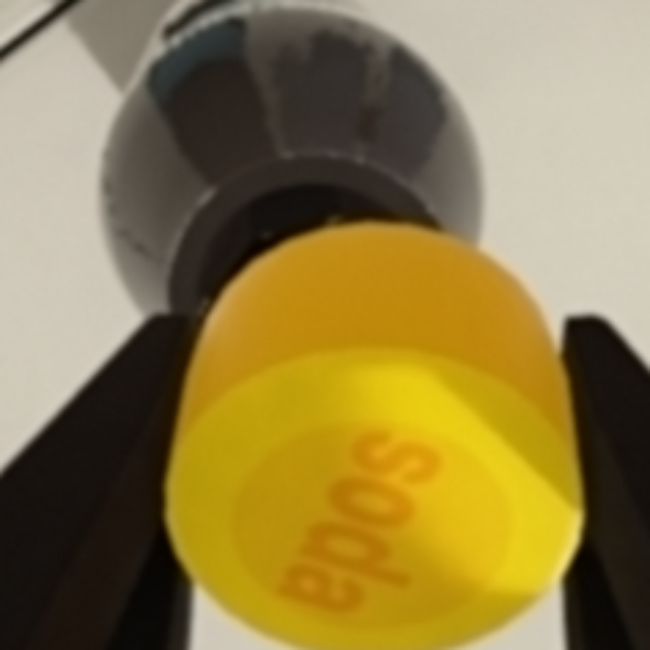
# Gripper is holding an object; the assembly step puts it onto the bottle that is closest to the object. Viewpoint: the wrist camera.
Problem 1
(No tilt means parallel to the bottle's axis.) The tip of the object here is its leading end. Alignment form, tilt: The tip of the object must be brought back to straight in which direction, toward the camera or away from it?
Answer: The tip must be brought back 12° away from the camera.
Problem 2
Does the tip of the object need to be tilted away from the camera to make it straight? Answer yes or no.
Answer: yes
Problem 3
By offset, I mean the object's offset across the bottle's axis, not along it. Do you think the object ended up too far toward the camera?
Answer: Yes
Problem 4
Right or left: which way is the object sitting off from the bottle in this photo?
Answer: right
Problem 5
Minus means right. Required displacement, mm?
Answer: 4 mm
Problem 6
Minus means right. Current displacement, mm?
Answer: -4 mm
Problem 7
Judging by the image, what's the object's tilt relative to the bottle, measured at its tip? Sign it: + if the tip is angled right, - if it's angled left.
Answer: 9°
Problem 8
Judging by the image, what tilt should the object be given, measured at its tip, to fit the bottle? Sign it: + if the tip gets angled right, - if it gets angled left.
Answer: -9°
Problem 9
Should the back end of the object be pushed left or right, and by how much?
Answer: Right, 9°
